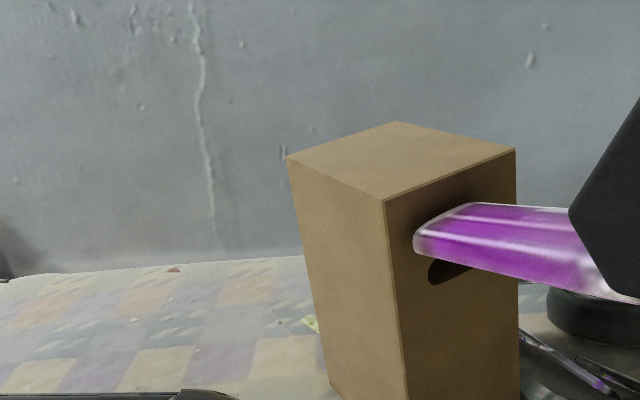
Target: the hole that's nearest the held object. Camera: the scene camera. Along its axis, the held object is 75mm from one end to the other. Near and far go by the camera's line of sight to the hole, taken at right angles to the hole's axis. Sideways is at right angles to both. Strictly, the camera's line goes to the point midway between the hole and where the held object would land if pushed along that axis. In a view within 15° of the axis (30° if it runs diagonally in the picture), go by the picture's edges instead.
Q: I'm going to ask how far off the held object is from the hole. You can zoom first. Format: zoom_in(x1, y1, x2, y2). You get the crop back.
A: zoom_in(230, 20, 610, 400)
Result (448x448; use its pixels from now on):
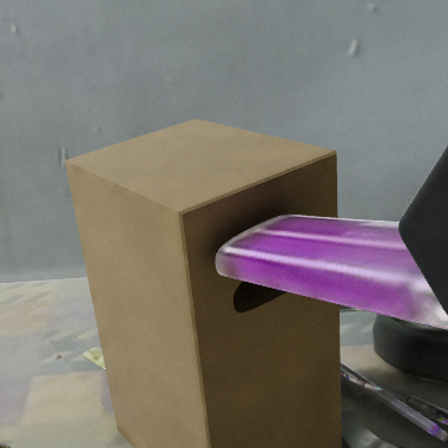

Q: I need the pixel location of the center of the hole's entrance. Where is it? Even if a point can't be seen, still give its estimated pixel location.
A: (275,280)

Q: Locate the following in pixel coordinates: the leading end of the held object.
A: (255,243)

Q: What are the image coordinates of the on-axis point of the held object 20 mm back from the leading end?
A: (331,254)

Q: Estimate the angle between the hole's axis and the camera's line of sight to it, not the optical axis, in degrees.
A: 49.9

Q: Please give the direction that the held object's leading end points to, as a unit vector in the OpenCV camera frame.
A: [-0.47, -0.05, 0.88]

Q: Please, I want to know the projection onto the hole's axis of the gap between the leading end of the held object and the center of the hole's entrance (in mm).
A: 4

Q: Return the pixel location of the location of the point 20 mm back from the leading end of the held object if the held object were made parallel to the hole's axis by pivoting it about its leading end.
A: (331,277)

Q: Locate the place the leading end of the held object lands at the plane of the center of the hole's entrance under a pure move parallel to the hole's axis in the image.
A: (243,238)

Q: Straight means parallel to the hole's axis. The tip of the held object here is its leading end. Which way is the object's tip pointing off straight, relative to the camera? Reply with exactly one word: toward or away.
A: away

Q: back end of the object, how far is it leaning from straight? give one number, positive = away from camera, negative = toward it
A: -6.7°

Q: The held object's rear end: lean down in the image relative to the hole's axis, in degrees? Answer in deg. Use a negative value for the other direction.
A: -10.8

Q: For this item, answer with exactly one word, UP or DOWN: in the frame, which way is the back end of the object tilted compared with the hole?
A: UP

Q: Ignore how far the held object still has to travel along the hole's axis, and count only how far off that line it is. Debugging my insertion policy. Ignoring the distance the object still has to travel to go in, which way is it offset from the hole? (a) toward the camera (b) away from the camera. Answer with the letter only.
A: a

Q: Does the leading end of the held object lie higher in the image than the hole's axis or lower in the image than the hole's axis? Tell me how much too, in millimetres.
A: 5 mm higher

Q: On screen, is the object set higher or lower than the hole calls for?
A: higher
